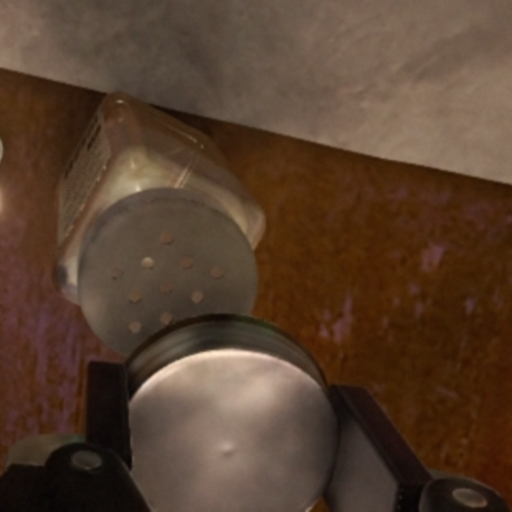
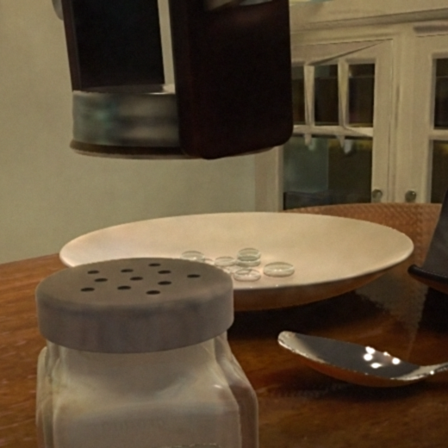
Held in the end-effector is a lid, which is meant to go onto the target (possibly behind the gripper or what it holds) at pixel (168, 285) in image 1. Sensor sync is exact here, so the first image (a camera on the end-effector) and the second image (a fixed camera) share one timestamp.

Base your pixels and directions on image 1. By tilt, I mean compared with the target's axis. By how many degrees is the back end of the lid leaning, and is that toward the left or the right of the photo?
2°, toward the left.
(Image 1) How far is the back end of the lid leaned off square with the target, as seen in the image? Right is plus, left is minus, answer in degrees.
-2°
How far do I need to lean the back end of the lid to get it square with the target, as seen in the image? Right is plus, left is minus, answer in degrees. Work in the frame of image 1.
2°
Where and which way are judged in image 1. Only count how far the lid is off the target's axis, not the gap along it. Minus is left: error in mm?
2 mm
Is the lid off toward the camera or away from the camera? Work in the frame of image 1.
away from the camera
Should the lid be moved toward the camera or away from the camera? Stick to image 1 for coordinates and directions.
toward the camera
